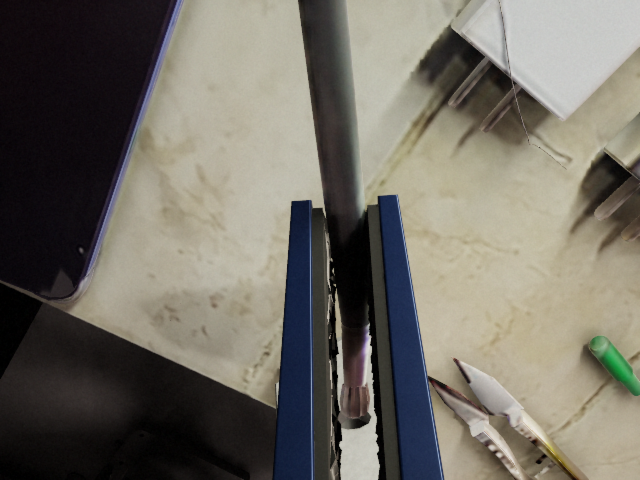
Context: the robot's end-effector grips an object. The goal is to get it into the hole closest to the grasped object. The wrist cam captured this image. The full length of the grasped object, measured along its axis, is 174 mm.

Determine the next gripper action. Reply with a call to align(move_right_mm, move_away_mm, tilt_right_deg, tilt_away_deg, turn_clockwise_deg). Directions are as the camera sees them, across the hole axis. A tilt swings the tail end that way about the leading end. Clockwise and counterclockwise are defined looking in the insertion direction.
align(-1.0, 5.8, -2, -10, 0)

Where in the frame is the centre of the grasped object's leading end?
(355, 415)

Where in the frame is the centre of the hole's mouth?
(352, 417)

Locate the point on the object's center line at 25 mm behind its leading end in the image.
(352, 365)

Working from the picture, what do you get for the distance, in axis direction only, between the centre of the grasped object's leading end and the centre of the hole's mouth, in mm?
19.7

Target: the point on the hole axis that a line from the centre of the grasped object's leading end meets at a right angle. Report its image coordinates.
(349, 395)

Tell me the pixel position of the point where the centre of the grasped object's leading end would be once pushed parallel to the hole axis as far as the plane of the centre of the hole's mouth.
(357, 435)
